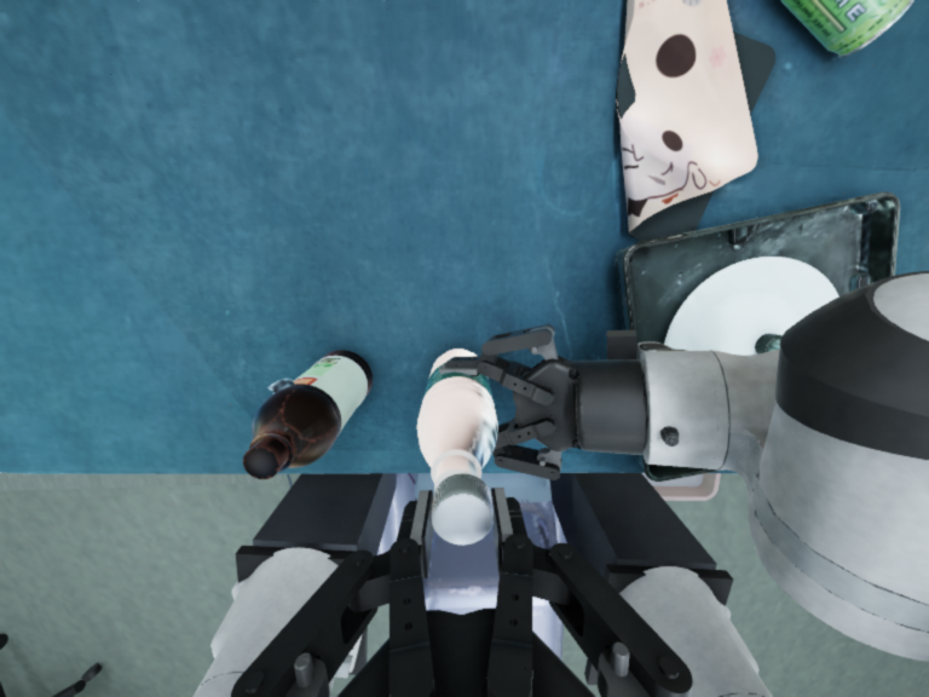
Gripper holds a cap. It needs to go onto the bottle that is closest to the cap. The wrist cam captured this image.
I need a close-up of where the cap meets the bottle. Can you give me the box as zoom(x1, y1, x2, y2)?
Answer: zoom(420, 450, 550, 580)
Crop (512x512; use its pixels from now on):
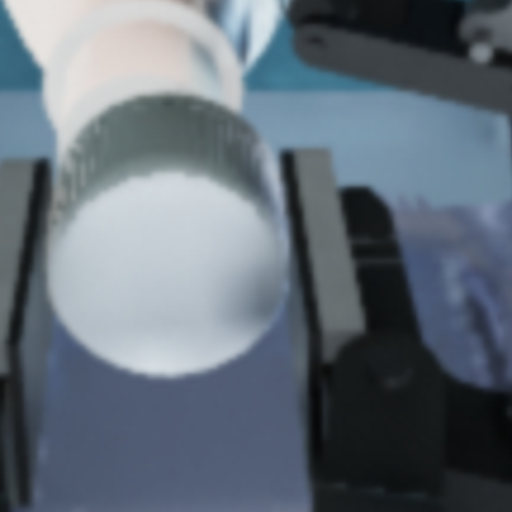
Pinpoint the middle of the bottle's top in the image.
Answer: [141, 149]
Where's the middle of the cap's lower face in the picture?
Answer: [167, 192]
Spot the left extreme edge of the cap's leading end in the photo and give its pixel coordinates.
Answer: [54, 192]
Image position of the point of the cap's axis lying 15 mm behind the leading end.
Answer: [167, 264]
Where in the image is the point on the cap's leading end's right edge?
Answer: [280, 193]
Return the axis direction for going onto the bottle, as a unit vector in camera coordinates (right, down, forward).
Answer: [-0.01, -0.24, 0.97]
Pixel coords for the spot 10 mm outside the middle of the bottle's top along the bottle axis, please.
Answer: [140, 192]
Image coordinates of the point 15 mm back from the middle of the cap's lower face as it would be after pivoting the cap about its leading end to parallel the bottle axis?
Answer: [168, 265]
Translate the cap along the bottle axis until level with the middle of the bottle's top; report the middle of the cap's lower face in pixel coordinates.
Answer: [167, 147]
